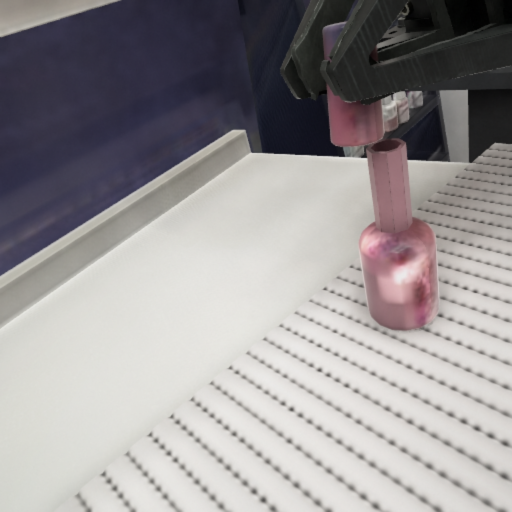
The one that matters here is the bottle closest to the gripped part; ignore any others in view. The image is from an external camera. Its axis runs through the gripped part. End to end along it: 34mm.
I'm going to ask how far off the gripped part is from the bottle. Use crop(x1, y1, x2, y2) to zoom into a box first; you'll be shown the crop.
crop(250, 70, 420, 240)
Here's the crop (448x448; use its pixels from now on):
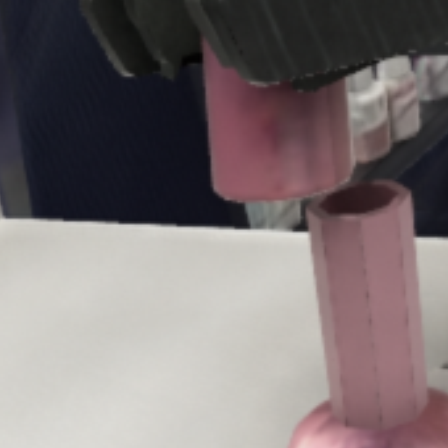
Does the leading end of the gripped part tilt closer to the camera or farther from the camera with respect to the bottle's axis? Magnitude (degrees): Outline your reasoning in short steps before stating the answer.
Leading end at (284, 185)
10 mm back along its center line: (277, 98)
If it were straight, that would be at (272, 102)
The difference has a component of 3.1 px farther from the camera
At about 2.72 px/mm, that's 3.1 / 2.72 = 1.1 mm
Its upper end leans asin(1.1 / 10) = 6° that way, so its leading end points closer to the camera
Answer: closer, 6 deg
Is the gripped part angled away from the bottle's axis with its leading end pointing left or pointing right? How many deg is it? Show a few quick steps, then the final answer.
Leading end at (284, 185)
10 mm back along its center line: (277, 98)
If it were straight, that would be at (272, 102)
The difference has a component of 4.3 px right
At about 9.02 px/mm, that's 4.3 / 9.02 = 0.5 mm
Its upper end leans asin(0.5 / 10) = 3° that way, so its leading end points left
Answer: left, 3 deg
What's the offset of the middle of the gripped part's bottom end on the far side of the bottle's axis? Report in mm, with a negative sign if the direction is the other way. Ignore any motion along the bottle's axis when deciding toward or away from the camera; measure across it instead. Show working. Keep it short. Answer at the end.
Leading end at (284, 185), bottle at (357, 199)
Gap along the axis ≈ 5.5 mm
Pushed straight on, it lands at (290, 228)
Its miss has a component of 17.2 px closer to the camera
Scale that way ≈ 3.18 px/mm
Offset = 17.2 / 3.18 = 5.4 mm
Answer: -5.4
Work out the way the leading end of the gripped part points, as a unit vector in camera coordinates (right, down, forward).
[0.17, 0.89, 0.43]
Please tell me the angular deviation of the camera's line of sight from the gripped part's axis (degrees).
76 deg
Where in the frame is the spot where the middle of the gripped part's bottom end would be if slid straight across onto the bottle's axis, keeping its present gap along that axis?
(353, 156)
